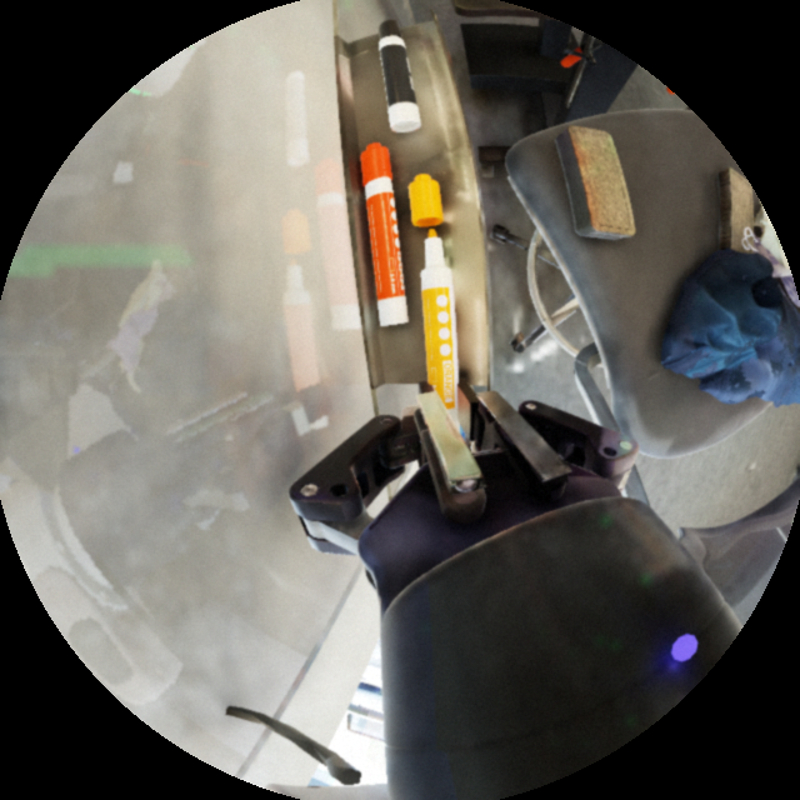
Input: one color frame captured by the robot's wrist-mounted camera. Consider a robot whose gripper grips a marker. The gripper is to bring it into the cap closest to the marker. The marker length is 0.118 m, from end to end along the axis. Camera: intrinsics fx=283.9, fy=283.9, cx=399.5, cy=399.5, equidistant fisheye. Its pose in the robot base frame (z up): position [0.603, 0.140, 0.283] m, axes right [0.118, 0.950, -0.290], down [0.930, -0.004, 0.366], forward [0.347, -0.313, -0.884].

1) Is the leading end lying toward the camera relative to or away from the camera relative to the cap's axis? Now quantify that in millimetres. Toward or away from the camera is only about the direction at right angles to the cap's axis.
Can't tell exactly from this view: probably between 5.0 mm toward and 6.0 mm away. I'd look again from closer, or from another side.
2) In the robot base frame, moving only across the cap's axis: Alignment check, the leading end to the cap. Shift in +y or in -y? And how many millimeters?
-y, 2.2 mm
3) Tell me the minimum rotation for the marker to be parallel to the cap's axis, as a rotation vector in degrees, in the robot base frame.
[0, 5, -1]
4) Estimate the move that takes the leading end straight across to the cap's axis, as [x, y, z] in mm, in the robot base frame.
[0.2, -2.2, -2.8]
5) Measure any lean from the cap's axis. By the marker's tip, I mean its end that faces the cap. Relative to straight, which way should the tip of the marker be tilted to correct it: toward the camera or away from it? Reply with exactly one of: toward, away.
toward
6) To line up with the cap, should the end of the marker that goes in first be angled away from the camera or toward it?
toward
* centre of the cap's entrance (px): (428, 222)
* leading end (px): (432, 229)
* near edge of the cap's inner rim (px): (427, 218)
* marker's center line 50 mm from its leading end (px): (441, 315)
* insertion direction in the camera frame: [-0.10, -0.95, -0.29]
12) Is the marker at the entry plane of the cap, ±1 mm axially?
no
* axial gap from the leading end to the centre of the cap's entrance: 5.8 mm
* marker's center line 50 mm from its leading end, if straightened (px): (440, 315)
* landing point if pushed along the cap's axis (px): (430, 220)
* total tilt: 5 degrees
